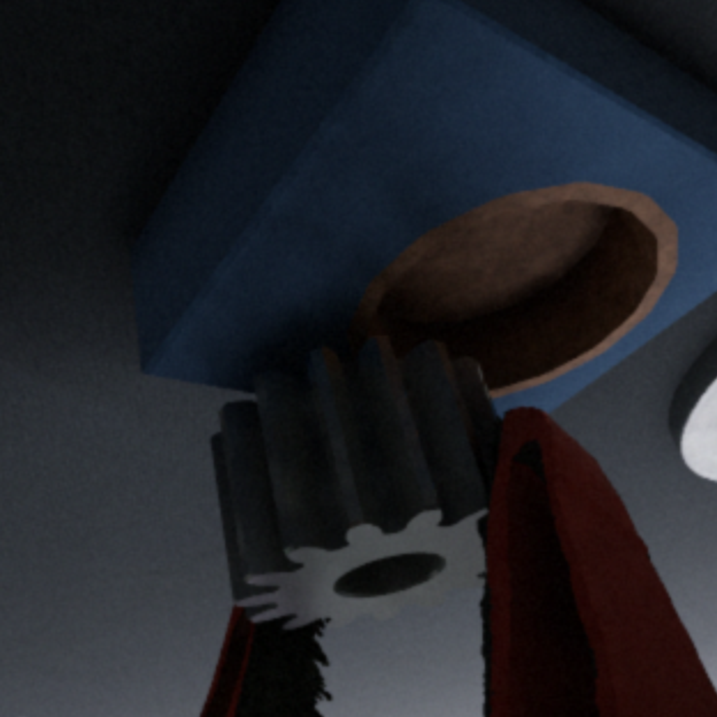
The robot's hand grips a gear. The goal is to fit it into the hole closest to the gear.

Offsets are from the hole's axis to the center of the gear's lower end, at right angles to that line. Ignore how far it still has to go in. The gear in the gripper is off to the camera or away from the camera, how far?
Away from the camera, 7.0 mm.
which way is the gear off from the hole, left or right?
left
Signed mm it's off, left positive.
27.6 mm
